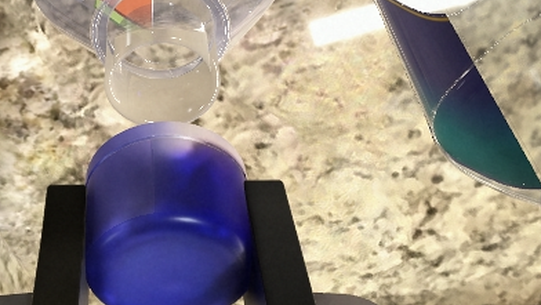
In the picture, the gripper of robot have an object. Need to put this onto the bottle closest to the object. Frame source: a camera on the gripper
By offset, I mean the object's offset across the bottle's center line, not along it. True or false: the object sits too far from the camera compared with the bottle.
True
